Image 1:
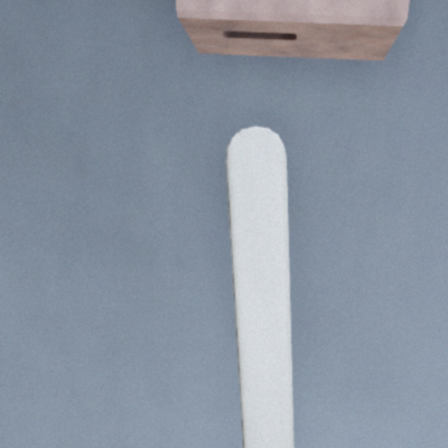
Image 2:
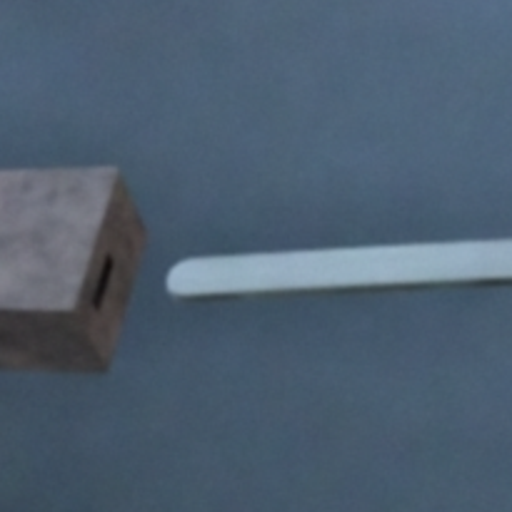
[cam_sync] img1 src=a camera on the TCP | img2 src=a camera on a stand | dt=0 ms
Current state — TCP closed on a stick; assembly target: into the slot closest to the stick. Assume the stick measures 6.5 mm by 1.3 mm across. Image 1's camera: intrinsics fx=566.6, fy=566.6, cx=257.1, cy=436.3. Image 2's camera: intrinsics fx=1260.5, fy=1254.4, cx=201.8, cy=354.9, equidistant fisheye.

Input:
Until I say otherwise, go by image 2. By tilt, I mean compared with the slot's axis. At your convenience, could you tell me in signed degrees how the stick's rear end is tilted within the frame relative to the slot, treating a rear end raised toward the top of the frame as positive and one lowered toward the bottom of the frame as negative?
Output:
+4°

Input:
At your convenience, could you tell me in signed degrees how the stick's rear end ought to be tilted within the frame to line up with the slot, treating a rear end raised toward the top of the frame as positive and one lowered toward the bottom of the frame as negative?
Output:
-4°

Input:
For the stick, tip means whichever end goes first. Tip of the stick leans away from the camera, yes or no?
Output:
No
